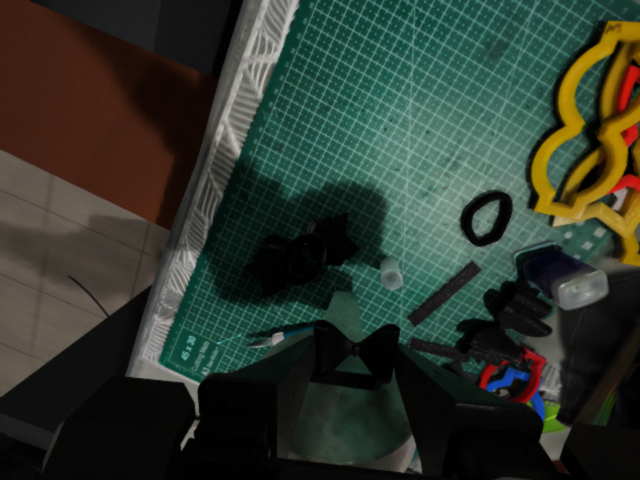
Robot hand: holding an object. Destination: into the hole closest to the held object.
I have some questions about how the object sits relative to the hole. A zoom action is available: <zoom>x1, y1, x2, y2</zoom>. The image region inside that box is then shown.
<zoom>230, 230, 450, 450</zoom>
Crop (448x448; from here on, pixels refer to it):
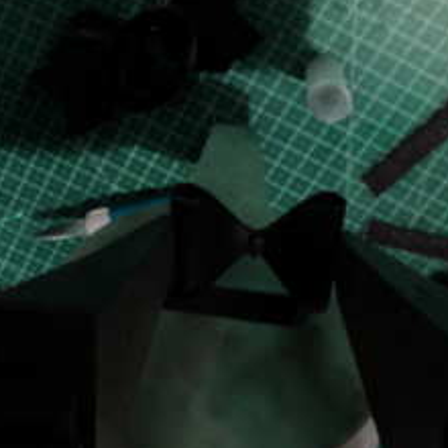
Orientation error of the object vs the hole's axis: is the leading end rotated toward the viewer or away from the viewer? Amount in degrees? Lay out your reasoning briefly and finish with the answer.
If it were straight, the object would be seen about 47° from end-on
It's seen about 51° from end-on
Its tail end leans 51 - 47 = 4° away from the viewer, so its leading end points toward the viewer
Final answer: 4° toward
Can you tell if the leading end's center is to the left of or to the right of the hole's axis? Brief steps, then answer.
Leading end at (249,297), hole at (215,301)
Gap along the axis ≈ 3.1 mm
Pushed straight in, it lands at (248,306)
Its miss has a component of 33.4 px to the right
Scale that way ≈ 3.45 px/mm
Offset = 33.4 / 3.45 = 9.7 mm
Final answer: Right
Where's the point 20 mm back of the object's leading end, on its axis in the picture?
(254,237)
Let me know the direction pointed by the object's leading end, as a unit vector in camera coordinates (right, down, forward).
[-0.04, 0.96, 0.27]
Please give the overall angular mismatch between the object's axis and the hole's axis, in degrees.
4
